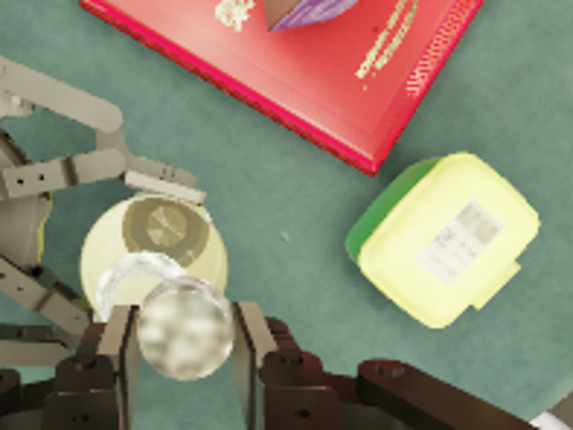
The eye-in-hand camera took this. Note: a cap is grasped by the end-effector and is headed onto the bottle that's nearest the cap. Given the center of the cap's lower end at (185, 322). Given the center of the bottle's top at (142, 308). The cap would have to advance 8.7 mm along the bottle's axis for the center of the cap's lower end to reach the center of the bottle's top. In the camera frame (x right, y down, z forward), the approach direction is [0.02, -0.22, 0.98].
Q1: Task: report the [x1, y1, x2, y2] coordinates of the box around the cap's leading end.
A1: [138, 275, 232, 367]

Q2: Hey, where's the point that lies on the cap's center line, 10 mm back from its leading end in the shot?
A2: (185, 331)

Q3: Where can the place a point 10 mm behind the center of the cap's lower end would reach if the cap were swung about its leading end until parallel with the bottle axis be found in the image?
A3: (185, 332)

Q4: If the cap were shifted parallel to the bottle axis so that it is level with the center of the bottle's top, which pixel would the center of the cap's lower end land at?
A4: (185, 314)

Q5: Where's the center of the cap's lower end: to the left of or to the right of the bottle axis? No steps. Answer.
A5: right

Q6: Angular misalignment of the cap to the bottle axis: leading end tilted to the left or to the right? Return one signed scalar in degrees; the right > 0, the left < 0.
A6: +0.3

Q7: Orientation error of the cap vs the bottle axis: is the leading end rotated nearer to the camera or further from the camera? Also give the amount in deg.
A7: further, 1.7°
